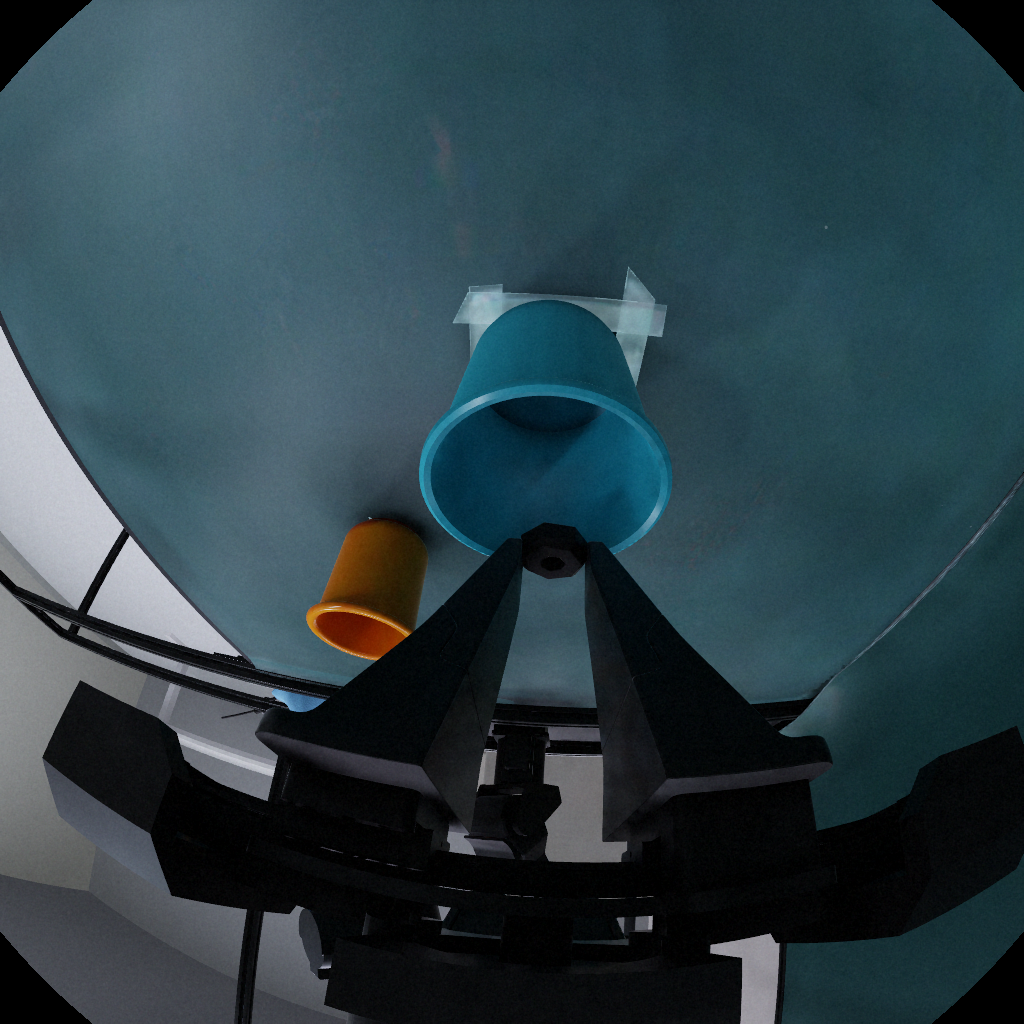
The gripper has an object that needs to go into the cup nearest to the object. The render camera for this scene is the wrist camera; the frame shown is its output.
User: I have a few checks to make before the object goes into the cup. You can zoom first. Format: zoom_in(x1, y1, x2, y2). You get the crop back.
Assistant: zoom_in(340, 290, 790, 740)
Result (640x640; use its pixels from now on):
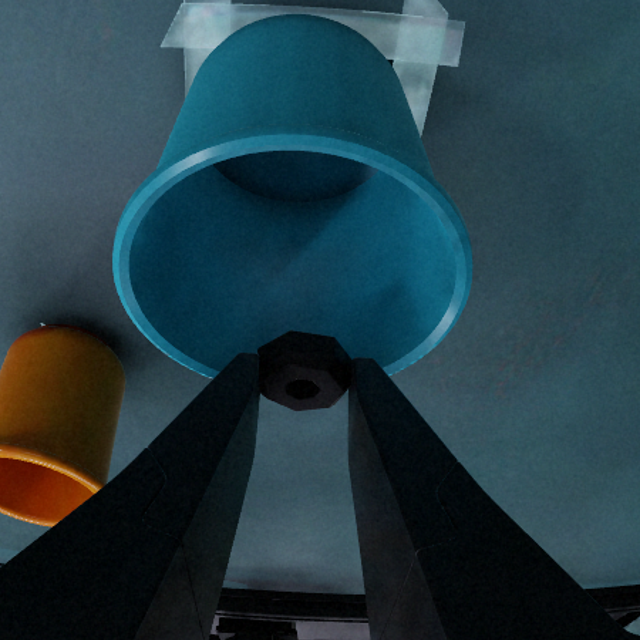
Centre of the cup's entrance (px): [291, 292]
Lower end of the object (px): [304, 360]
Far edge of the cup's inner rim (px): [290, 390]
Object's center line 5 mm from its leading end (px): [303, 381]
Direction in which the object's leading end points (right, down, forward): [0.12, -0.75, 0.66]
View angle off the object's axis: 52°
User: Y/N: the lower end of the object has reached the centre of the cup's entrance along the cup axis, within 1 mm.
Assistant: No
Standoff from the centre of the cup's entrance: 8 mm
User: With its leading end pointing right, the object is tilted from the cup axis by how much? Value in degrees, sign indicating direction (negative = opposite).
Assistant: 2
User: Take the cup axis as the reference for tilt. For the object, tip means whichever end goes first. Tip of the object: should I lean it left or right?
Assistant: Left.
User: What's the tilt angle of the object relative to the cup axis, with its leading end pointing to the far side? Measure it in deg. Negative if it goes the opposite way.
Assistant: 0
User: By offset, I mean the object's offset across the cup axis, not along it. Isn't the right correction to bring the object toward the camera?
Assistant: Yes
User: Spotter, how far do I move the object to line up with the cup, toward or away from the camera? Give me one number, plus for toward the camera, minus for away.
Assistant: +10 mm
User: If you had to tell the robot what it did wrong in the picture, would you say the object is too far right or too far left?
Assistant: I'd say it's too far right.
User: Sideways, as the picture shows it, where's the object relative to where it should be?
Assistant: Too far right
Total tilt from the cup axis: 2°
